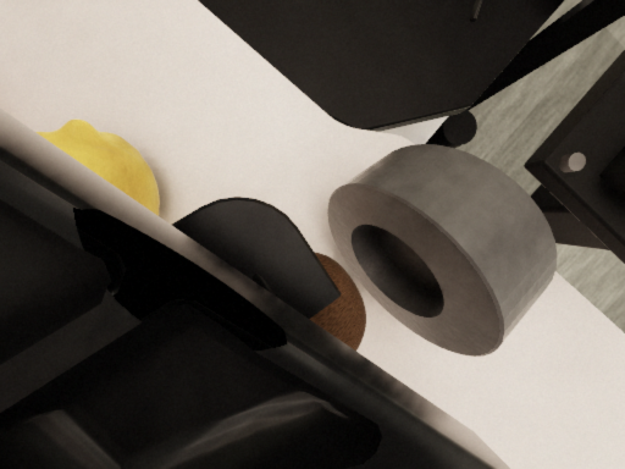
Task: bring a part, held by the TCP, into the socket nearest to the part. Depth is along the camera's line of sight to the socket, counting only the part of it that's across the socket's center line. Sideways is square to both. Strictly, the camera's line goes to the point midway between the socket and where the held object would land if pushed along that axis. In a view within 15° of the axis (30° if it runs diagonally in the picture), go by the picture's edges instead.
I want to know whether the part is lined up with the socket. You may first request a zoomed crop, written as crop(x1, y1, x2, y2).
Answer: crop(290, 140, 510, 360)
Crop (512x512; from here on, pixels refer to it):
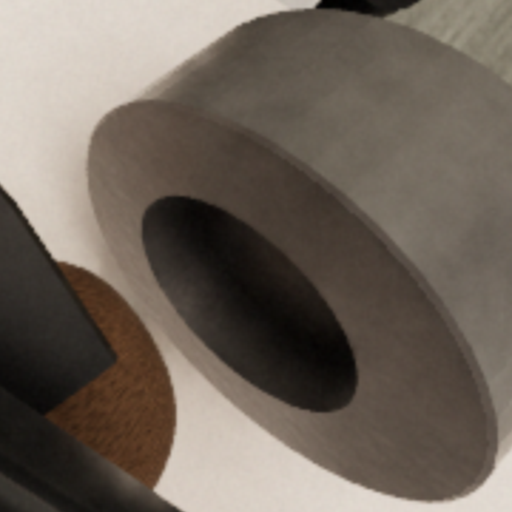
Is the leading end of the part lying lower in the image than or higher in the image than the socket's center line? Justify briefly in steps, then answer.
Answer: Leading end at (140, 328), socket at (231, 305)
Gap along the axis ≈ 19.0 mm
Pushed straight in, it lands at (209, 271)
Its miss has a component of 40.2 px toward the top of the picture
Scale that way ≈ 5.13 px/mm
Offset = 40.2 / 5.13 = 7.8 mm
Final answer: higher
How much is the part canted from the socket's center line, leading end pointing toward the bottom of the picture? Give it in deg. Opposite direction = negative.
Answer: 7
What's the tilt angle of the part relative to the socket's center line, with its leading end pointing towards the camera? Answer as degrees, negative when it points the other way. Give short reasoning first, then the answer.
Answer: If it were straight, the part would be seen about 73° from end-on
It's seen about 79° from end-on
Its back end leans 79 - 73 = 6° further from the camera, so its leading end points nearer to the camera
Final answer: 6
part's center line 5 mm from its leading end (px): (119, 342)
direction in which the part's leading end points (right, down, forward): [0.85, -0.51, 0.15]
